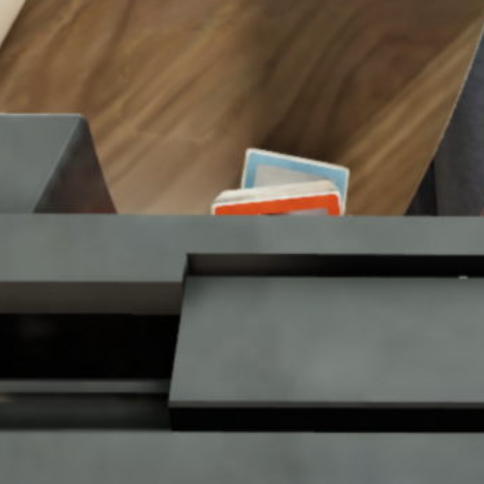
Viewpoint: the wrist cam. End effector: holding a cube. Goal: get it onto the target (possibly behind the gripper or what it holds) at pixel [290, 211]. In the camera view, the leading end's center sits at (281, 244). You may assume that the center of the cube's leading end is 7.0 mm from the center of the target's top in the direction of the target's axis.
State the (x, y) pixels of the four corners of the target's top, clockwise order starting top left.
(249, 151), (349, 169), (334, 274), (230, 254)
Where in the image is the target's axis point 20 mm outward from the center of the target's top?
(291, 223)
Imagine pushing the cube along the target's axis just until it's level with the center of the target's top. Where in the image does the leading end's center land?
(281, 239)
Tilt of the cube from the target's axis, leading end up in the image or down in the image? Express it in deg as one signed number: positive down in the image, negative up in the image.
-1.4
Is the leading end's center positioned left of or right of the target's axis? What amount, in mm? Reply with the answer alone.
Left, 2.5 mm
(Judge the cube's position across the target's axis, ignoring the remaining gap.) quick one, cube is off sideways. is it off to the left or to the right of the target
to the left
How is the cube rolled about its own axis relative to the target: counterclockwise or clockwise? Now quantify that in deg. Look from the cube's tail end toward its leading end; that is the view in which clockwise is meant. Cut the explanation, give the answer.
Counterclockwise, 16.1 degrees
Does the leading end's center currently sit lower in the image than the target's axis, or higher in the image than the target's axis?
Lower
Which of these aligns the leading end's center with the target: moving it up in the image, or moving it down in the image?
Up
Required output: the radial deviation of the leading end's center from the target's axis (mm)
7.6 mm
